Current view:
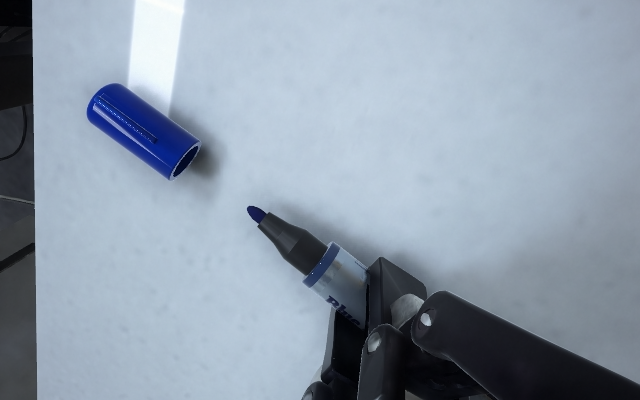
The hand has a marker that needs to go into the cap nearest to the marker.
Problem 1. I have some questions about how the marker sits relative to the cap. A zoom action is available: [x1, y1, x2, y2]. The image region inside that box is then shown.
[100, 40, 320, 260]
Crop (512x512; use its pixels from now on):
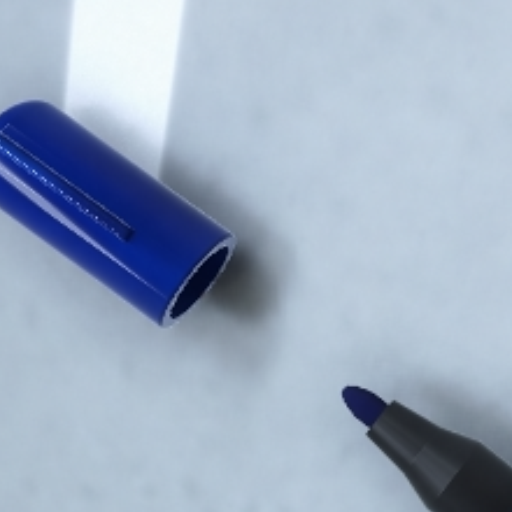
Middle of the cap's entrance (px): [199, 282]
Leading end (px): [343, 388]
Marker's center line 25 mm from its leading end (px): [474, 490]
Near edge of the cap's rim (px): [191, 276]
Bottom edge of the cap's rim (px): [171, 318]
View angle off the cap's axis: 78°
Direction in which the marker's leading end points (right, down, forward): [-0.78, -0.62, -0.03]
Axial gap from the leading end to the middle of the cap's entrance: 26.8 mm
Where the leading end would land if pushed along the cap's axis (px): [194, 280]
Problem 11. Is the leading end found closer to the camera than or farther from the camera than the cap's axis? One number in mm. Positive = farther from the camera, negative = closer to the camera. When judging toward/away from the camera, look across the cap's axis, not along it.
-3.5
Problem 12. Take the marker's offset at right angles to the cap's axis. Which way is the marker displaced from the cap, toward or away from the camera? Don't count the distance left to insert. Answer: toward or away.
toward
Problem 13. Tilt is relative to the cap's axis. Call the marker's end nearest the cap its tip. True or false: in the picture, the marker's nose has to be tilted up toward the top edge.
False
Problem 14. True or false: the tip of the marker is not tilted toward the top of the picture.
False
